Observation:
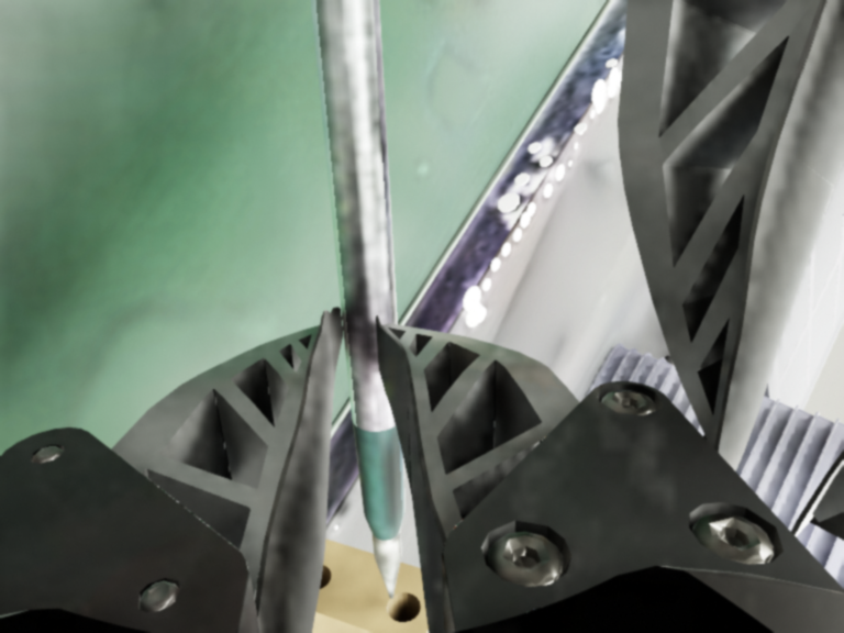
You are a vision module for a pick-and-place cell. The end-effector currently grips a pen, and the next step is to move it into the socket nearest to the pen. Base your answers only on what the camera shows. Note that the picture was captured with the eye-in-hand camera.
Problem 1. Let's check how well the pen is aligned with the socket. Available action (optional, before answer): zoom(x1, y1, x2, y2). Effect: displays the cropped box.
zoom(330, 463, 500, 633)
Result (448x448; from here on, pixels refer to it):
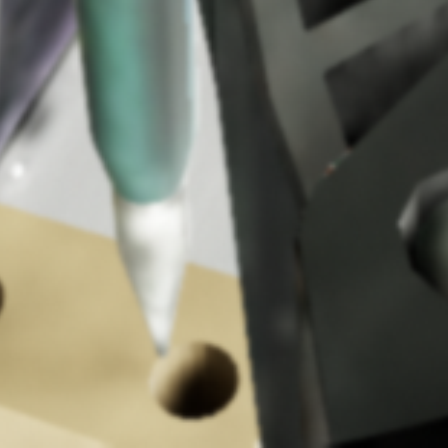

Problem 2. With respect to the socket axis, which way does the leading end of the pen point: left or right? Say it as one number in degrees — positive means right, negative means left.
0.8

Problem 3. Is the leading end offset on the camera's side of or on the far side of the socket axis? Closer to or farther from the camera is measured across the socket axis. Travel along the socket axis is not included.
far side

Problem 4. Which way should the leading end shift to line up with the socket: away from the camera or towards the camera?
towards

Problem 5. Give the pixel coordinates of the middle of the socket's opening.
[194, 379]

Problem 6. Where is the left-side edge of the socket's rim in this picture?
[149, 383]

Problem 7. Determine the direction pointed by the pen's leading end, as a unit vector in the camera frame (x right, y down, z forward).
[0.03, 0.90, 0.43]

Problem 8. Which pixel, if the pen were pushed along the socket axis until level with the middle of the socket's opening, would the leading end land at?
[163, 368]
